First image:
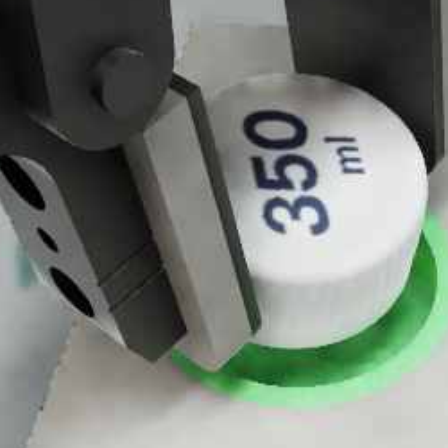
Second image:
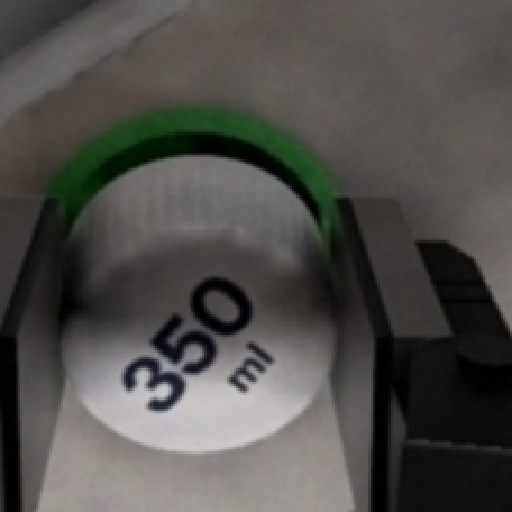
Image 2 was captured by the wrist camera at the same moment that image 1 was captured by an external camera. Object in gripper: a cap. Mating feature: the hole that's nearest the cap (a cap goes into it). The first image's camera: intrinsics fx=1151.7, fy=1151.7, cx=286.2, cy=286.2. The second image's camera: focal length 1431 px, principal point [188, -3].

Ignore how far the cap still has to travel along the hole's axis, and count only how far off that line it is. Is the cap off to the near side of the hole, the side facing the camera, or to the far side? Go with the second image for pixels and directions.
near
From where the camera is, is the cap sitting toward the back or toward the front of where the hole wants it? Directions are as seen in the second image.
front
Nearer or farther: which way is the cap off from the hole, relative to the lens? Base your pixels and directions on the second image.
Nearer
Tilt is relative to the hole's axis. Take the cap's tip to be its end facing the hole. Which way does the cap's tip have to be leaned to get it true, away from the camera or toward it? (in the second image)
Away
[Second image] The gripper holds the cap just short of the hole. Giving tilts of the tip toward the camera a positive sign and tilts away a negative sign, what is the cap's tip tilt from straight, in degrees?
+11°
